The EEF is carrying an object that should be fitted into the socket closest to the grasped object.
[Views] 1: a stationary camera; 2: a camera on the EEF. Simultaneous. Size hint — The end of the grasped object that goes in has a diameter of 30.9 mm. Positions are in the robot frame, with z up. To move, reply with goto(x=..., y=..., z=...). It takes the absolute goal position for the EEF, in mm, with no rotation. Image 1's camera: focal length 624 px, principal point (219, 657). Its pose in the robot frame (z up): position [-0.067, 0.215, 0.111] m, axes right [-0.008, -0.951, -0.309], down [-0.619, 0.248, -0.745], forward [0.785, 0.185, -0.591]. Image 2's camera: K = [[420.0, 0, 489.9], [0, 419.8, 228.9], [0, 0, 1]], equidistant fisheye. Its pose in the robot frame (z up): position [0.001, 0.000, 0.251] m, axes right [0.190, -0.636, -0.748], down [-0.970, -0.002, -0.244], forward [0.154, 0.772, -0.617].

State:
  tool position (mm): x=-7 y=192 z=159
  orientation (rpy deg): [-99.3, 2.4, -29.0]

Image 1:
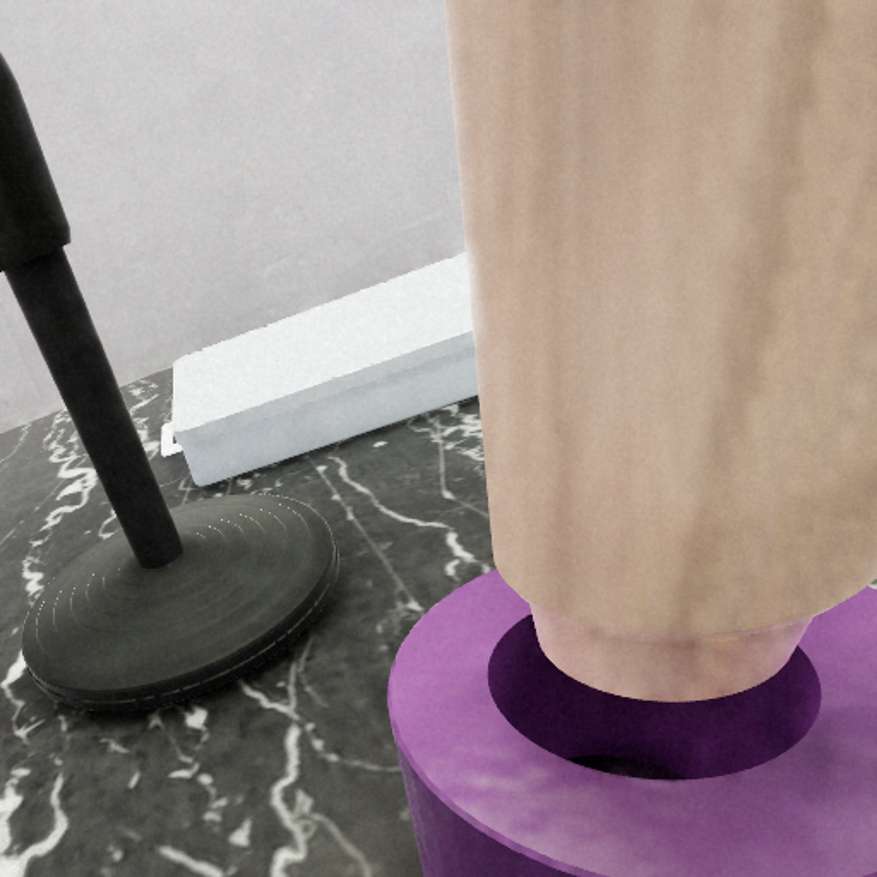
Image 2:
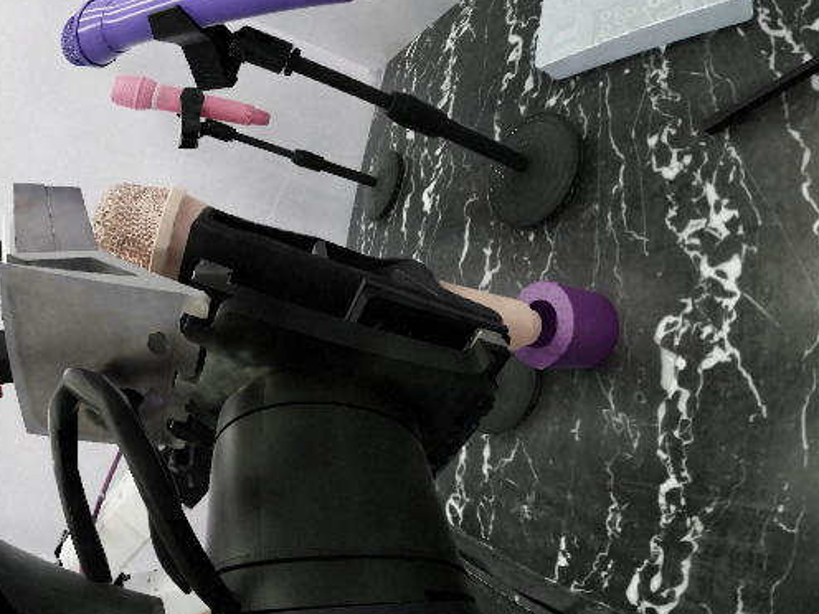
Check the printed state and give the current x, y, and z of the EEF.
x=-7 y=192 z=159
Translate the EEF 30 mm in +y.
goto(x=-7, y=222, z=159)
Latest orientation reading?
[-99.3, 2.4, -29.0]
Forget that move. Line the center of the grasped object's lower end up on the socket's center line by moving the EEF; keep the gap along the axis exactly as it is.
goto(x=-4, y=192, z=159)
